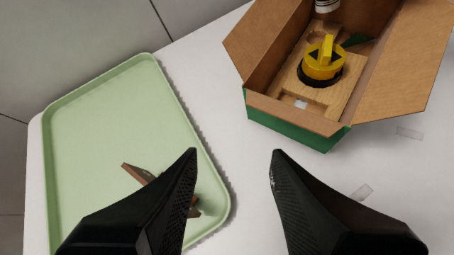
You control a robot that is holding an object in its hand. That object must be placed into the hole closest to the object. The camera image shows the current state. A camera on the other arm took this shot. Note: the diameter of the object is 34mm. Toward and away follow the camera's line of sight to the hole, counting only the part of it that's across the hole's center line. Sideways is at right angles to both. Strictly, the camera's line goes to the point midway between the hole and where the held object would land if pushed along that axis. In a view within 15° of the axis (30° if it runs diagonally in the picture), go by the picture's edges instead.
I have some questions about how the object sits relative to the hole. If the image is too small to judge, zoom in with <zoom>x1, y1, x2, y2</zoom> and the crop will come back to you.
<zoom>290, 0, 390, 100</zoom>
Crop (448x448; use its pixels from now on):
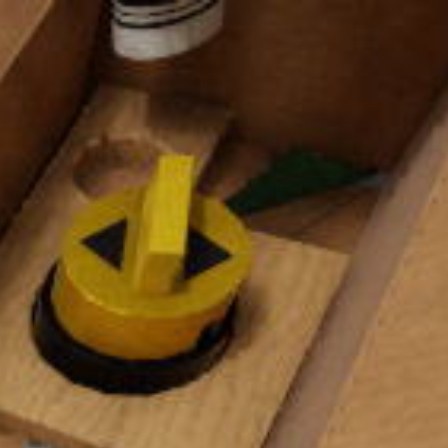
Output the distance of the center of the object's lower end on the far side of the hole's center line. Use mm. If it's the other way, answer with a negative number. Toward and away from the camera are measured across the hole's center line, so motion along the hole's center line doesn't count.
18.9
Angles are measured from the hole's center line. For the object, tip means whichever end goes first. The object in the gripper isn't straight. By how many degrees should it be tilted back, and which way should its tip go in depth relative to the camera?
8°, tip away from the camera
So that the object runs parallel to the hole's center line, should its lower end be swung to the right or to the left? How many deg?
left, 14 degrees
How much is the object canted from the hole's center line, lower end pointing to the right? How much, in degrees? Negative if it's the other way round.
14
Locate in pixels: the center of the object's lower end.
(166, 32)
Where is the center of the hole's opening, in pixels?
(123, 169)
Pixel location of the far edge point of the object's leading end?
(175, 8)
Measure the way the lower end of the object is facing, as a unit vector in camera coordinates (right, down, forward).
[0.35, 0.57, 0.74]
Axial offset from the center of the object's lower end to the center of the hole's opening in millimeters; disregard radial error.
41.3 mm
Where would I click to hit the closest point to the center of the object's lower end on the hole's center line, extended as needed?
(153, 68)
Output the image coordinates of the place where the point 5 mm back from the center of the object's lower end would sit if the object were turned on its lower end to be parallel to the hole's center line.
(170, 18)
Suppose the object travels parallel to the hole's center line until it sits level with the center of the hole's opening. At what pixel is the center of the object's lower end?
(135, 135)
